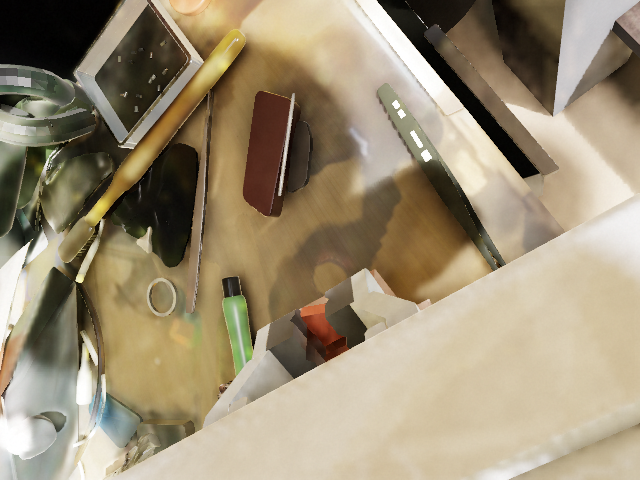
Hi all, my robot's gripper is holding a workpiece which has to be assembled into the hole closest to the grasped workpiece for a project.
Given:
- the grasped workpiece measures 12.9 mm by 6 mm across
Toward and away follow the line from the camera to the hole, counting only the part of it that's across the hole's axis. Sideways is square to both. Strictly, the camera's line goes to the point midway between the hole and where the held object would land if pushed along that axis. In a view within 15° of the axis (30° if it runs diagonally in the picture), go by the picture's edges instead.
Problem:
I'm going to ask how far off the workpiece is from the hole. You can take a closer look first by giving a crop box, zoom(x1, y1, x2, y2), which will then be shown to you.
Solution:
zoom(300, 280, 410, 390)
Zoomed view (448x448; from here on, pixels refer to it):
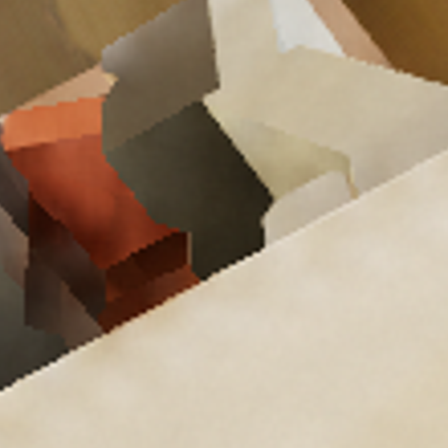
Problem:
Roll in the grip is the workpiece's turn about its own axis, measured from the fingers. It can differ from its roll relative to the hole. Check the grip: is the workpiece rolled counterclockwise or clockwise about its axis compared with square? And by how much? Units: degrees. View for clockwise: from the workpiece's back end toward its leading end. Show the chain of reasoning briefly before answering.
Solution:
Across its leading end, its midline runs from (99, 256) to (226, 188)
Square in the fingers, that would run from (98, 262) to (225, 183)
So it's rolled about 6° clockwise
Answer: Clockwise, 6°
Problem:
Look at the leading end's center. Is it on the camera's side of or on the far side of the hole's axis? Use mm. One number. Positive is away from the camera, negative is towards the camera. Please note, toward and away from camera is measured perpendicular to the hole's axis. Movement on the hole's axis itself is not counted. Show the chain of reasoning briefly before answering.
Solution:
Leading end at (161, 223), hole at (163, 241)
Gap along the axis ≈ 3.2 mm
Pushed straight in, it lands at (184, 250)
Its miss has a component of 20.6 px towards the camera
Scale that way ≈ 6.32 px/mm
Offset = 20.6 / 6.32 = 3.3 mm
Answer: -3.3
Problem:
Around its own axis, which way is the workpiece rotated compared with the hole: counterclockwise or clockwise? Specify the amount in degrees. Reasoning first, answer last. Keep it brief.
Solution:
Across its leading end, its midline runs from (99, 256) to (226, 188)
Matched to the hole, that would run from (99, 253) to (226, 191)
So it's rolled about 3° counterclockwise
Answer: Counterclockwise, 3°
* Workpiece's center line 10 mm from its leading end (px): (85, 139)
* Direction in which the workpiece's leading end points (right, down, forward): [0.60, 0.72, 0.35]
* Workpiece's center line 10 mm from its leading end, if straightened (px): (86, 136)
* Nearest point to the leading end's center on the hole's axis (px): (140, 215)
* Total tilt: 2°
